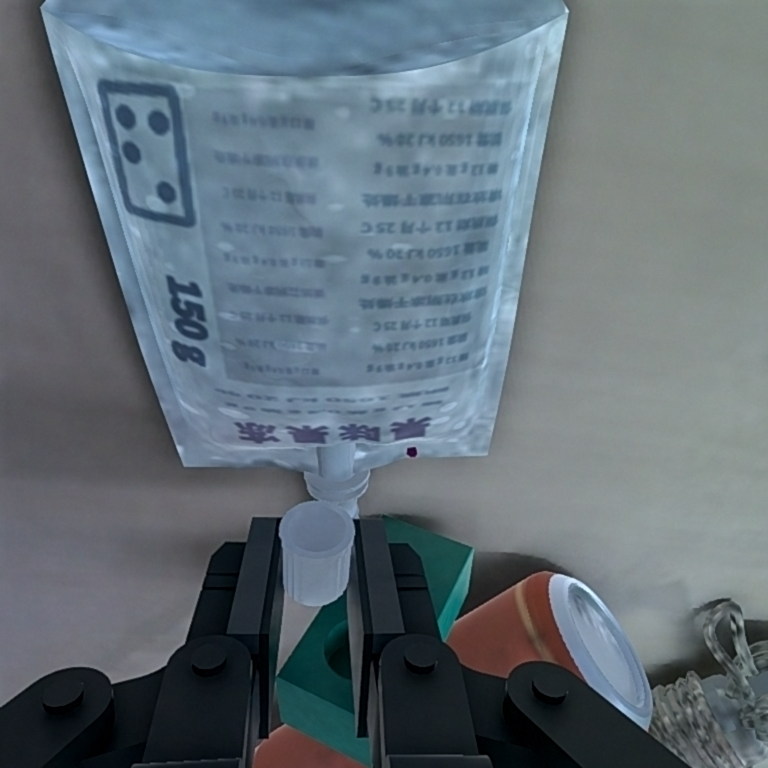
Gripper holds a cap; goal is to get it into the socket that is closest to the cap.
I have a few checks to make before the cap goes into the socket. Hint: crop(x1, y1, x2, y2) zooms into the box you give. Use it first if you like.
crop(180, 460, 410, 690)
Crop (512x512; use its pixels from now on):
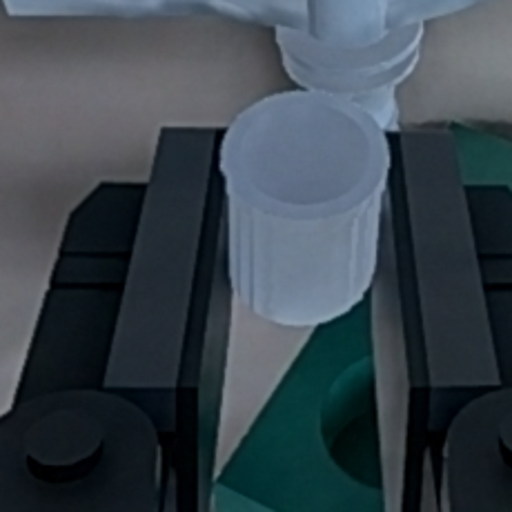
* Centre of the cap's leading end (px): (301, 270)
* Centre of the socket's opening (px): (398, 417)
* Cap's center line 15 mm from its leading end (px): (304, 167)
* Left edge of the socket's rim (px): (319, 423)
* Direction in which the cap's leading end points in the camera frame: [-0.08, 0.80, 0.59]
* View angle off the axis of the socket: 33°
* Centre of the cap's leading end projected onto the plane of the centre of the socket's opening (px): (311, 418)
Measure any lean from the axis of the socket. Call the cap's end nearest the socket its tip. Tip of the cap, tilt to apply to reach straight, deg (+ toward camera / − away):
2°
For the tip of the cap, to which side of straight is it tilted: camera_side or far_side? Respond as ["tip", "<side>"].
["tip", "far_side"]
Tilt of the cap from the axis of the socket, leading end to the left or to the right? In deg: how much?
Left, 4°
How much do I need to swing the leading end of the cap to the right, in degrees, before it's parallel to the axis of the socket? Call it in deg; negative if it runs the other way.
+4
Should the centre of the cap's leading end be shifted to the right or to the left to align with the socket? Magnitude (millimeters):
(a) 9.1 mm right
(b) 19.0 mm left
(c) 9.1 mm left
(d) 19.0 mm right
a
